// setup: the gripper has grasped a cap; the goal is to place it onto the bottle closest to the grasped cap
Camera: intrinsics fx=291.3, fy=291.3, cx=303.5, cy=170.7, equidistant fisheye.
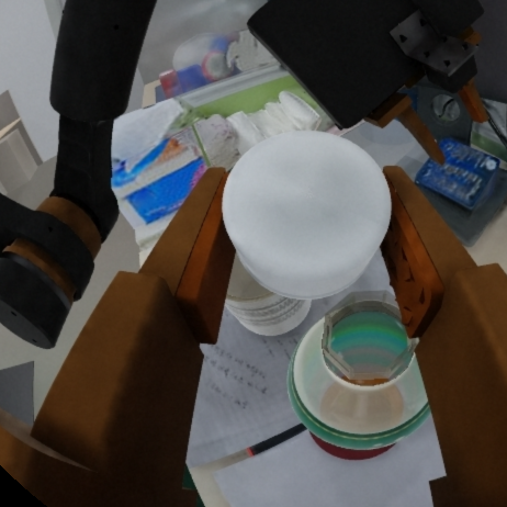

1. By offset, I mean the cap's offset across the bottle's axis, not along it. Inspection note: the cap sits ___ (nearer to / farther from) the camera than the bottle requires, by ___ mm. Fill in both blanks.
Farther from, 13.6 mm

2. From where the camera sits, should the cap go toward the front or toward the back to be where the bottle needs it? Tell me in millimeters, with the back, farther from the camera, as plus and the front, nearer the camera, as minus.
-13.6 mm

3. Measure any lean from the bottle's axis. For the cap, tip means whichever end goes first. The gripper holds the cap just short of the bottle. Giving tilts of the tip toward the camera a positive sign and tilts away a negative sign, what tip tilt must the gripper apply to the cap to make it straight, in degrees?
+21°

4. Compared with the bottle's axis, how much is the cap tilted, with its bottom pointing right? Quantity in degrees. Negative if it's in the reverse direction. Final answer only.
-8

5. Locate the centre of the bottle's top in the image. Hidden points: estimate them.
(369,329)

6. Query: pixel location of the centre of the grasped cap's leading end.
(305,229)

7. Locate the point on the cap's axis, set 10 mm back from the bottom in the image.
(306,208)

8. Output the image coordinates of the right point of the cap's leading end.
(375,224)

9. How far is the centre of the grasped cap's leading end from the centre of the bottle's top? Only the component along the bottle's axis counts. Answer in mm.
25.9 mm

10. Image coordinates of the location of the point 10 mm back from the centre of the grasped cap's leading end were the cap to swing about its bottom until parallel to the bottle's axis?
(298,194)

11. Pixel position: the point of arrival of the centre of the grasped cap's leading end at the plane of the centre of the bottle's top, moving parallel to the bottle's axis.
(319,291)
